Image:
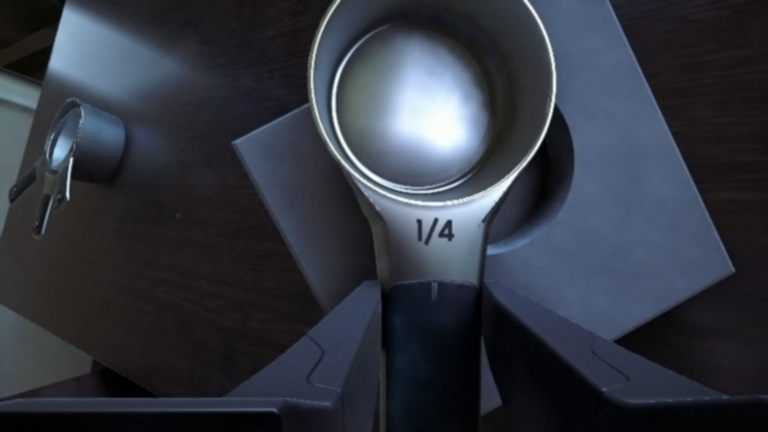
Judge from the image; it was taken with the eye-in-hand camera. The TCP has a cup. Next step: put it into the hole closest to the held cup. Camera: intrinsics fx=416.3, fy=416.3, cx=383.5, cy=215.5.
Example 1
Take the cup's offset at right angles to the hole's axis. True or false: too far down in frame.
False
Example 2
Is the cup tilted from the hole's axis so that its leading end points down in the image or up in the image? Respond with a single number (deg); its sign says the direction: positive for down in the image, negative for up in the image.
-0.8
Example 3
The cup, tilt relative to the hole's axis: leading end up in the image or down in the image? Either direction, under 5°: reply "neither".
neither
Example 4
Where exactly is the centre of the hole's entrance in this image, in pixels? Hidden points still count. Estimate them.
(484, 161)
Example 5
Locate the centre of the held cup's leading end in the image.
(417, 105)
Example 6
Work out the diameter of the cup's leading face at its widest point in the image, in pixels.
184 px
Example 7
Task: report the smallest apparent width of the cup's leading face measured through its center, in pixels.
178 px
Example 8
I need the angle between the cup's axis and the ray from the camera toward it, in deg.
15.1°
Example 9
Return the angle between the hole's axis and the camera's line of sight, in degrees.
18.6°
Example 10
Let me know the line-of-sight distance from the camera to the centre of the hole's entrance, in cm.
13.3 cm
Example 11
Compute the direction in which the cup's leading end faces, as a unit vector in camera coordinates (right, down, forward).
[-0.08, -0.05, 1.00]
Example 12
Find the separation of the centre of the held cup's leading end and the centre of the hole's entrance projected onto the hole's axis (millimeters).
2.3 mm
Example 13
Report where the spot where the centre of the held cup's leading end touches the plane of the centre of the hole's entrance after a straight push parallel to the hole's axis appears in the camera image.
(416, 107)
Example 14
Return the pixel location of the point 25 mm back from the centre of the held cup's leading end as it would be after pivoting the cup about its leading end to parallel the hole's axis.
(434, 81)
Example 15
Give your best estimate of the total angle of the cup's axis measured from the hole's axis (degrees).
0.9°
